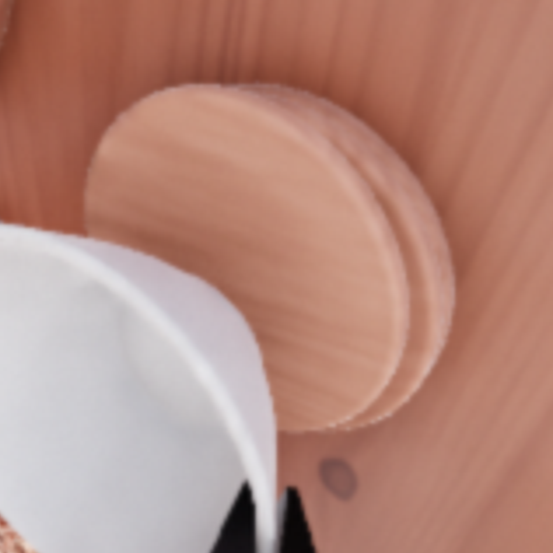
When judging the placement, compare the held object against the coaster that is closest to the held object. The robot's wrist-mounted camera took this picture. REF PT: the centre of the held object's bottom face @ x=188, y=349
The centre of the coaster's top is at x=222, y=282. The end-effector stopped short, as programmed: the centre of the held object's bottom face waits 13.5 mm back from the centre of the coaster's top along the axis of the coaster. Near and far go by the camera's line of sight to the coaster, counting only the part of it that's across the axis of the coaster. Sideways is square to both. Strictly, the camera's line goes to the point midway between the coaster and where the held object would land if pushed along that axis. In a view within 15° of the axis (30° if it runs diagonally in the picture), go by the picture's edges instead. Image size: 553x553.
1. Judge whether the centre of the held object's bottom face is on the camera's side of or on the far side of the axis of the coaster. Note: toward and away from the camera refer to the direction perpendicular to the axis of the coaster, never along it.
Far side
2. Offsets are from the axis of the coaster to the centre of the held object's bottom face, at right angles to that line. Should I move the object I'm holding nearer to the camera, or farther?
I should move it nearer.
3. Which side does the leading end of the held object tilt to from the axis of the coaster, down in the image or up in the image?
Down
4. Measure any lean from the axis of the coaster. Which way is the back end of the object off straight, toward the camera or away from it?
Toward the camera, by 4.2°.
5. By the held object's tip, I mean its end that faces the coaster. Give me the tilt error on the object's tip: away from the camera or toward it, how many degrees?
Away from the camera, 4.2°
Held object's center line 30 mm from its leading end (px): x=98, y=422
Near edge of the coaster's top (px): x=342, y=176
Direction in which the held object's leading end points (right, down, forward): [0.51, -0.44, 0.74]
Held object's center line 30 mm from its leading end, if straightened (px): x=97, y=429
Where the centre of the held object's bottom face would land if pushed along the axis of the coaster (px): x=222, y=319
